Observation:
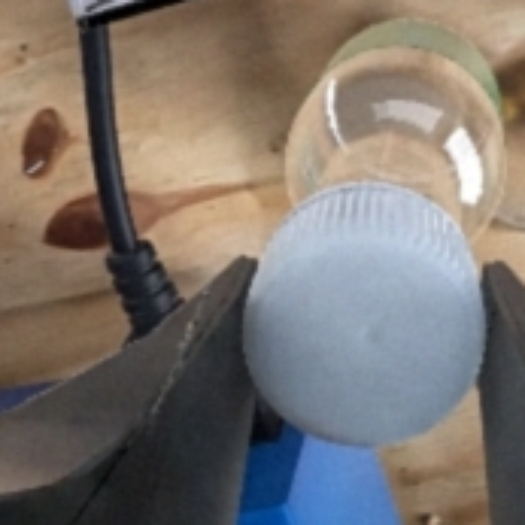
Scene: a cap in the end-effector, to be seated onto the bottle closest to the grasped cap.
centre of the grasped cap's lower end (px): [368, 285]
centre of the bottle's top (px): [377, 240]
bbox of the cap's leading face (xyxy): [260, 181, 476, 383]
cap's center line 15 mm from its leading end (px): [364, 321]
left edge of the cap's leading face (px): [262, 263]
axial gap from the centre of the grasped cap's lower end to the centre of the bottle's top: 18.0 mm
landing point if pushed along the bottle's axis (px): [377, 241]
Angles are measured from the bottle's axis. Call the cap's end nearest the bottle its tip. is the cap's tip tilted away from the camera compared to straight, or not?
yes
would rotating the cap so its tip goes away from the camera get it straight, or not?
no
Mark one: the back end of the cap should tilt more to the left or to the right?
left
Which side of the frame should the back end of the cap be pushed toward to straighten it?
Left
